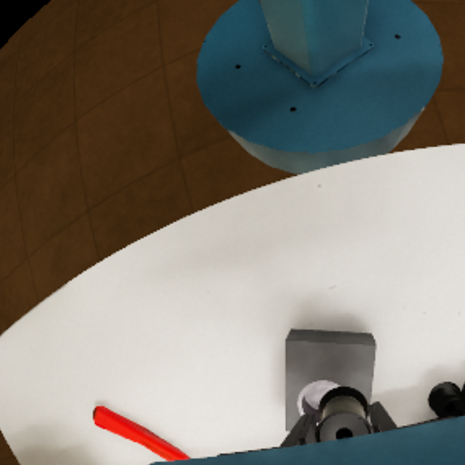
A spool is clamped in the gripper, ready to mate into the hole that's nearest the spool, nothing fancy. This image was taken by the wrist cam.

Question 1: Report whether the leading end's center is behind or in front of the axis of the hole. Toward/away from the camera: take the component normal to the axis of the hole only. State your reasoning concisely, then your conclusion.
Leading end at (343, 409), hole at (323, 404)
Gap along the axis ≈ 31.5 mm
Pushed straight in, it lands at (342, 388)
Its miss has a component of 16.0 px toward the viewer
Scale that way ≈ 1.27 px/mm
Offset = 16.0 / 1.27 = 12.6 mm
Answer: in front
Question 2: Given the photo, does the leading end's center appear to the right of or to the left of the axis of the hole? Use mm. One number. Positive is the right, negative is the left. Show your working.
Leading end at (343, 409), hole at (323, 404)
Gap along the axis ≈ 31.5 mm
Pushed straight in, it lands at (342, 388)
Its miss has a component of 18.9 px to the right
Scale that way ≈ 1.41 px/mm
Offset = 18.9 / 1.41 = 13.4 mm
Answer: 13.4
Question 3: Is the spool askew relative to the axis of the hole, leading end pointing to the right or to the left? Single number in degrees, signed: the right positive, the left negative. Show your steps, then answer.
Leading end at (343, 409)
30 mm back along its center line: (344, 434)
If it were straight, that would be at (345, 435)
The difference has a component of 0.9 px to the left
At about 1.87 px/mm, that's 0.9 / 1.87 = 0.5 mm
Its rear end leans asin(0.5 / 30) = 1° that way, so its leading end points to the right
Answer: 1
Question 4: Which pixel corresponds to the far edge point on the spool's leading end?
(343, 431)
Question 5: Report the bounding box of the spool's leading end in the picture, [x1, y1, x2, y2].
[318, 386, 368, 431]
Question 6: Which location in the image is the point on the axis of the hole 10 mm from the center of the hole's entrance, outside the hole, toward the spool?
(322, 411)
